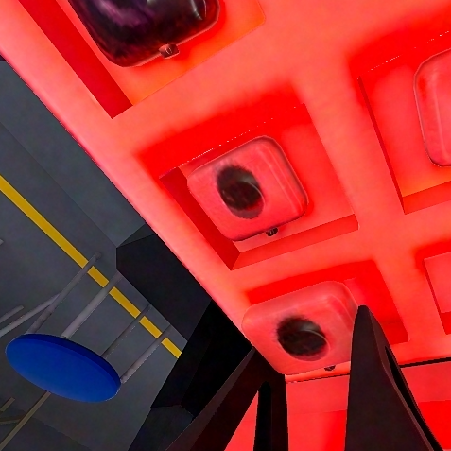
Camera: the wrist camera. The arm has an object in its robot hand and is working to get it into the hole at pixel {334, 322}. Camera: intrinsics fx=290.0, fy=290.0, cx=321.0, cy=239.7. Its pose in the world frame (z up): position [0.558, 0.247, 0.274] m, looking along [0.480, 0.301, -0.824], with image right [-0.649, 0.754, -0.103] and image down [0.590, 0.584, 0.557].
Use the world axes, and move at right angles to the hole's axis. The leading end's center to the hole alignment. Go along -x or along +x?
+x
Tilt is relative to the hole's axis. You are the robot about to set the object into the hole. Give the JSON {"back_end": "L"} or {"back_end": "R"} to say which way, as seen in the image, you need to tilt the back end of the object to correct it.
{"back_end": "L"}
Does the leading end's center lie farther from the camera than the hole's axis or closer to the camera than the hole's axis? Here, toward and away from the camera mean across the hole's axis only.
Closer
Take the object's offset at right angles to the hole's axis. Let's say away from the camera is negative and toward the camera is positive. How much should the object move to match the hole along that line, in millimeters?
-24.5 mm
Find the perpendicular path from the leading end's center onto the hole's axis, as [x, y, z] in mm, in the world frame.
[13.6, 22.9, 0.0]
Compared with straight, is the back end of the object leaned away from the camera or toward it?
Toward the camera
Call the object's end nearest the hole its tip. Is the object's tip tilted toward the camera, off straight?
No.
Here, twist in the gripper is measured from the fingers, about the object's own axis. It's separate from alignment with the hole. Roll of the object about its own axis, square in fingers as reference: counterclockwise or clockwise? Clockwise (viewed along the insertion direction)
Clockwise
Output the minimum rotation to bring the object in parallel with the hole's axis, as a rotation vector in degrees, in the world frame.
[0, 3, 0]
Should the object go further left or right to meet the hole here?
right
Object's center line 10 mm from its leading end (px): (306, 345)
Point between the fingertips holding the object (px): (317, 332)
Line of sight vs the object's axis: 48°
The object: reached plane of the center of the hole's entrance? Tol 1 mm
No
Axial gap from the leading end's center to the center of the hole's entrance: 22.6 mm
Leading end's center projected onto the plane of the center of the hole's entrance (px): (316, 282)
